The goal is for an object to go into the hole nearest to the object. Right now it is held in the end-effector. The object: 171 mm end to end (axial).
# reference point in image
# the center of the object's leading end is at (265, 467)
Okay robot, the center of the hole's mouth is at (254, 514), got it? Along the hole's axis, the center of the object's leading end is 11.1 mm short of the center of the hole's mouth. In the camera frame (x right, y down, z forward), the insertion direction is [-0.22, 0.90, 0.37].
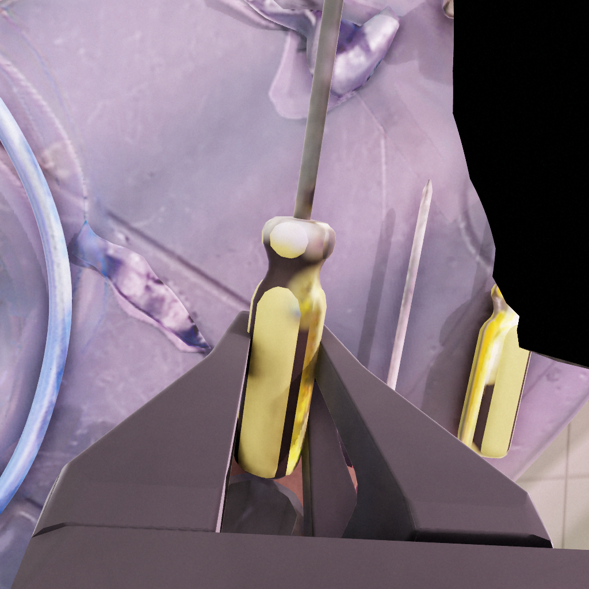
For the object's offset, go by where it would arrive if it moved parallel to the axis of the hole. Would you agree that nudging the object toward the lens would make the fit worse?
No

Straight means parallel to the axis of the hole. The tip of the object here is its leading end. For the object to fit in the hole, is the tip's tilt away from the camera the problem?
No

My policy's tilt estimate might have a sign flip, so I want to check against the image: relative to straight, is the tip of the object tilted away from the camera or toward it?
The tip is tilted toward the camera.

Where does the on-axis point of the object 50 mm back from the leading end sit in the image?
(292, 283)

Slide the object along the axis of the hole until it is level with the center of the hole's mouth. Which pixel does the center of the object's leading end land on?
(257, 498)
